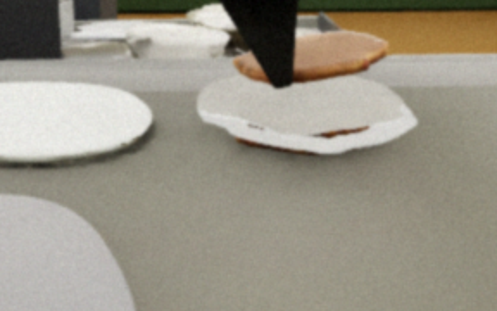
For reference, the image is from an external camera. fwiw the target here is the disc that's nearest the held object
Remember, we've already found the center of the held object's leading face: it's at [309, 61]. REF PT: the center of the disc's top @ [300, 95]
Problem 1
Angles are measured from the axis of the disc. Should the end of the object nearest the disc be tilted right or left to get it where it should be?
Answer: left
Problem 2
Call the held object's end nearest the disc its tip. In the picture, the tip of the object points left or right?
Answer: right
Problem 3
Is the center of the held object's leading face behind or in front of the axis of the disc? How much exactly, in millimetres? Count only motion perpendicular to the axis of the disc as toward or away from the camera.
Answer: Unclear from this view: somewhere between 0 mm and 15 mm behind. I'd look again from closer, or from another side.
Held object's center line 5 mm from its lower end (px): [308, 54]
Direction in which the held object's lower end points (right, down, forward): [0.16, 0.96, 0.23]
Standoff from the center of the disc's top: 21 mm
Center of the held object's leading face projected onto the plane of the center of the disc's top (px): [309, 93]
